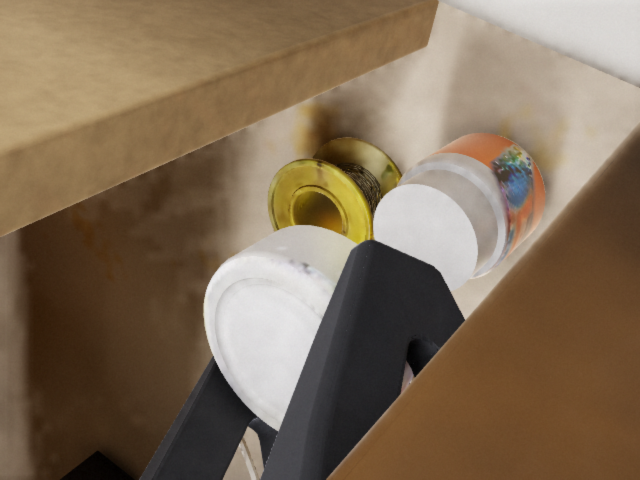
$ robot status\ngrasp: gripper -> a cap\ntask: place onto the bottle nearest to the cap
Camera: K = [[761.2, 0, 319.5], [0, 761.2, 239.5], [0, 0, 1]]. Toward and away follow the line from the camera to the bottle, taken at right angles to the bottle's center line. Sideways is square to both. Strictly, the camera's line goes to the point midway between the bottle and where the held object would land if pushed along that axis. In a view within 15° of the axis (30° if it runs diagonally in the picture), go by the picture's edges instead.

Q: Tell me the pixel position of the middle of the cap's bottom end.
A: (329, 318)

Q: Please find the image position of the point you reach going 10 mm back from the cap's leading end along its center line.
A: (293, 349)

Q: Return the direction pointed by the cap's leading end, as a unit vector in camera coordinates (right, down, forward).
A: [0.55, -0.39, 0.73]

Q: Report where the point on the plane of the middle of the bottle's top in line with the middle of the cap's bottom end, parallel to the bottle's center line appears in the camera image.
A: (448, 216)

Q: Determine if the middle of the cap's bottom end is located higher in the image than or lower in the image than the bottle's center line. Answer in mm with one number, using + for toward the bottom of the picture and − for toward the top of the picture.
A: 0

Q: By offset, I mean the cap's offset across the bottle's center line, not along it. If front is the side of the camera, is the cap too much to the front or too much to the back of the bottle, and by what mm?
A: Too much to the front, 8 mm.

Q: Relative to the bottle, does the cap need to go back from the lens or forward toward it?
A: Back from the lens, 8 mm.
